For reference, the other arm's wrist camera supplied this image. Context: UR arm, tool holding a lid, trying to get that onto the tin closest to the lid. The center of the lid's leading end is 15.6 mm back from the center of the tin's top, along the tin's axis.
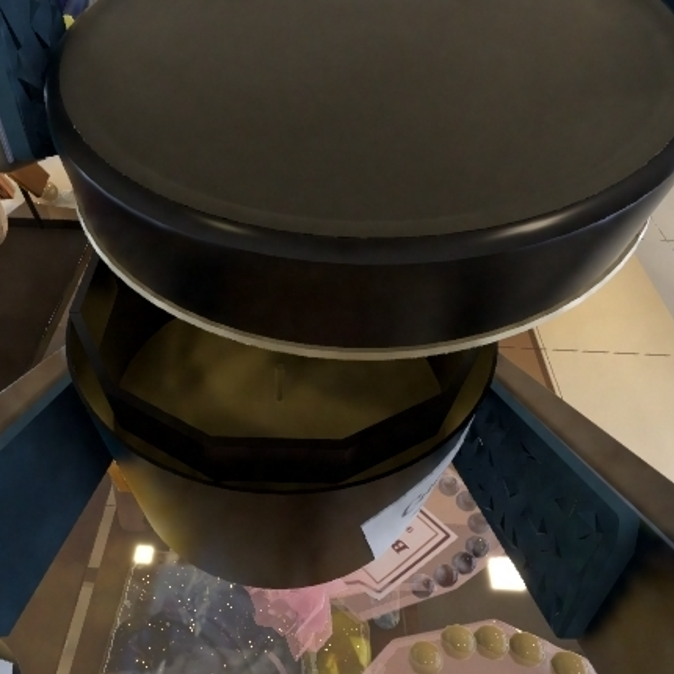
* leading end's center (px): (350, 139)
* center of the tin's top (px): (280, 280)
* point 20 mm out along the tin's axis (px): (283, 119)
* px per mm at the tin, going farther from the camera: 4.5
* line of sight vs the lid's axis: 60.7 degrees
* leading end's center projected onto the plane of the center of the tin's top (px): (335, 254)
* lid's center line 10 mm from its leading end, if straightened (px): (364, 31)
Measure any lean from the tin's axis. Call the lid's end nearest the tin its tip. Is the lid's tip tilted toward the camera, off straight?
No.
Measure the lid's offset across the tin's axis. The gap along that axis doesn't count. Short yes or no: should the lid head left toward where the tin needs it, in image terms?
Yes
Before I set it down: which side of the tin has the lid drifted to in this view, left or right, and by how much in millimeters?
Right, 7.7 millimeters
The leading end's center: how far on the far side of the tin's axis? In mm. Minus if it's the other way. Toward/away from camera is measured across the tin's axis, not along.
7.0
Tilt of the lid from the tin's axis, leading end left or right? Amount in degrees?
right, 1.9 degrees
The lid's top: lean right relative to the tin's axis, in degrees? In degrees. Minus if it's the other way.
-1.9
